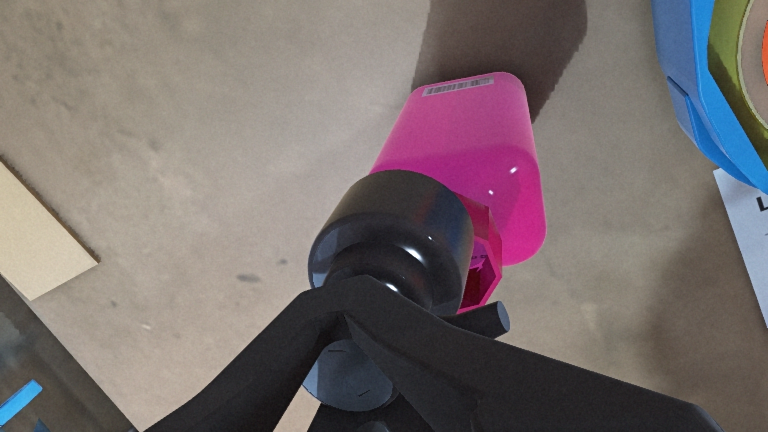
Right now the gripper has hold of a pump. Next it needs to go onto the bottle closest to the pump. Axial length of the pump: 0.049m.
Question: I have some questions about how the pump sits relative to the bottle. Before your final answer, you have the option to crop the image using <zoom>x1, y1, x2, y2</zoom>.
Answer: <zoom>230, 22, 640, 432</zoom>
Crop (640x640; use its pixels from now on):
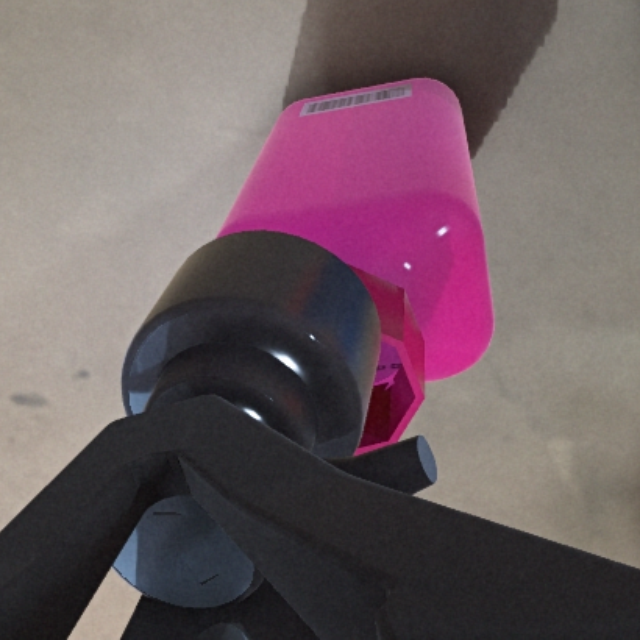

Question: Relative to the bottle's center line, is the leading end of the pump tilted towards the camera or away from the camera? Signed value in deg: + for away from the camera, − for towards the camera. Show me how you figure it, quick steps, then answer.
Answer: If it were straight, the pump would be seen about 31° from end-on
It's seen about 34° from end-on
Its back end leans 34 - 31 = 3° away from the camera, so its leading end points towards the camera
Answer: -3

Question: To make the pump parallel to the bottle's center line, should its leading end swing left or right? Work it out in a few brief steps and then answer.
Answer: Leading end at [270, 330]
30 mm back along its center line: [221, 446]
If it were straight, that would be at [238, 442]
The difference has a component of 16.7 px left
At about 7.59 px/mm, that's 16.7 / 7.59 = 2.2 mm
Its back end leans asin(2.2 / 30) = 4° that way, so its leading end points right
Answer: Left

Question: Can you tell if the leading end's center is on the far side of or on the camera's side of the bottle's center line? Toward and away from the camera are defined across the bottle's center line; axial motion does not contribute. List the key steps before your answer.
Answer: Leading end at [270, 330], bottle at [336, 391]
Gap along the axis ≈ 5.6 mm
Pushed straight on, it lands at [275, 313]
Its miss has a component of 63.5 px towards the camera
Scale that way ≈ 5.09 px/mm
Offset = 63.5 / 5.09 = 12.5 mm
Answer: Camera's side
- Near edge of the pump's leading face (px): [287, 233]
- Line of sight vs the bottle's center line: 33 deg
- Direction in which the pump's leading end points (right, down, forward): [0.25, -0.49, 0.84]
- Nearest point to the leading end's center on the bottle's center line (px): [333, 410]
